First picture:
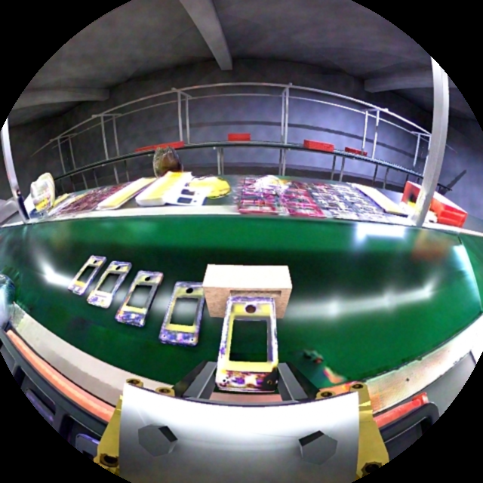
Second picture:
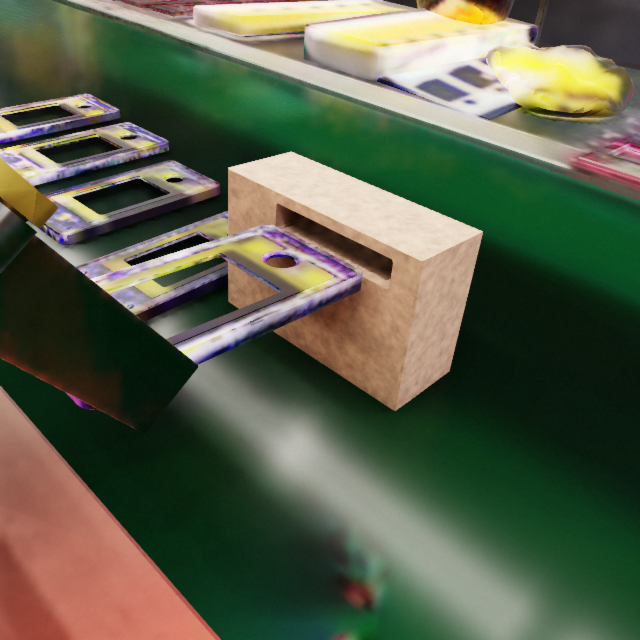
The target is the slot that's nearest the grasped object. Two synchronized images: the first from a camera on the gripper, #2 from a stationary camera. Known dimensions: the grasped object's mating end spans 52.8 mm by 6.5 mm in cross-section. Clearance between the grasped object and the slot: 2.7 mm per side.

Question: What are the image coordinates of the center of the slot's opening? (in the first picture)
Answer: (255, 293)

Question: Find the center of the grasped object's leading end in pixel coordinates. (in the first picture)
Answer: (251, 297)

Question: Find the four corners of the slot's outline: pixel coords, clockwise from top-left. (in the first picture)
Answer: (229, 289), (281, 290), (280, 297), (230, 296)

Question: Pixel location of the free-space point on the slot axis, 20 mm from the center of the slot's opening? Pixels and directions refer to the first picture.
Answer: (255, 308)

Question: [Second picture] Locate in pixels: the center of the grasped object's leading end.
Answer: (315, 253)

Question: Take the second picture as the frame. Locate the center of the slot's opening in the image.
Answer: (329, 244)

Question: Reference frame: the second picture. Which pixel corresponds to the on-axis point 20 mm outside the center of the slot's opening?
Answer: (289, 260)

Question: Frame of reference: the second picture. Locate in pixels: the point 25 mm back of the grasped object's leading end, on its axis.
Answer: (264, 272)

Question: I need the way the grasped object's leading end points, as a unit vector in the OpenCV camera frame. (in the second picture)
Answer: [0.72, -0.33, 0.61]

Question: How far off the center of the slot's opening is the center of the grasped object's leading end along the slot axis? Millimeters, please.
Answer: 1.6 mm

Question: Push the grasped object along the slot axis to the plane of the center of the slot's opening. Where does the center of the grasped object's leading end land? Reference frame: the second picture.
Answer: (318, 252)

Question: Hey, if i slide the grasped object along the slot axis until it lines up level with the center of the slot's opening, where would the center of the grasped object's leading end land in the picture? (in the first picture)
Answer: (251, 296)

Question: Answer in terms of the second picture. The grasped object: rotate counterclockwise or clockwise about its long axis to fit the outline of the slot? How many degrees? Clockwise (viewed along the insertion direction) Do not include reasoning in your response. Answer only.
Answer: 1 deg clockwise

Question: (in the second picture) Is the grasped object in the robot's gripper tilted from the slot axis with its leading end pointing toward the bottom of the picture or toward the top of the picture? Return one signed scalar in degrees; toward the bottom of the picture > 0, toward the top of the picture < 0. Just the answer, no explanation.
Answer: +1

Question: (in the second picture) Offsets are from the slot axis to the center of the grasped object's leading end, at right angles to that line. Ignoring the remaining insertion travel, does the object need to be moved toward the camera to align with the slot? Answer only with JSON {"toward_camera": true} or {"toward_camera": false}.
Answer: {"toward_camera": true}

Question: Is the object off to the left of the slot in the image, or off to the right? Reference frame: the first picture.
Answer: It's off to the left.

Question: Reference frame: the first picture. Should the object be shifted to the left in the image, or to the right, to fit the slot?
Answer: It should be shifted to the right.
